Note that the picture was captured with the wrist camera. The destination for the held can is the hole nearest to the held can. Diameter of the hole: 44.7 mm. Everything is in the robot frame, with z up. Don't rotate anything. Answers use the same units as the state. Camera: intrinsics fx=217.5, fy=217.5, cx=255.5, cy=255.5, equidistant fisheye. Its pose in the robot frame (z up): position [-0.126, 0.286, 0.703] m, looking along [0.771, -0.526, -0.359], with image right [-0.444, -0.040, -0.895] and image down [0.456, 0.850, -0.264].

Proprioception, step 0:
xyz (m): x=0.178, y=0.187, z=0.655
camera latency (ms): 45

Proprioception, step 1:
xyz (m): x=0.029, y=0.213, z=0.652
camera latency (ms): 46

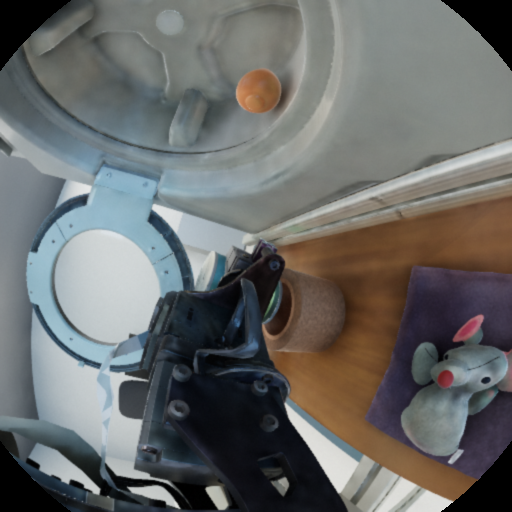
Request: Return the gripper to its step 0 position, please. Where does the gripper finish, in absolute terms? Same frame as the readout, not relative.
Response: x=0.178, y=0.187, z=0.655
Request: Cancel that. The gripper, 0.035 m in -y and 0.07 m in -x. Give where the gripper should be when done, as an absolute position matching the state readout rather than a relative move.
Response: x=-0.041, y=0.178, z=0.652
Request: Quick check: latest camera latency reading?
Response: 46 ms
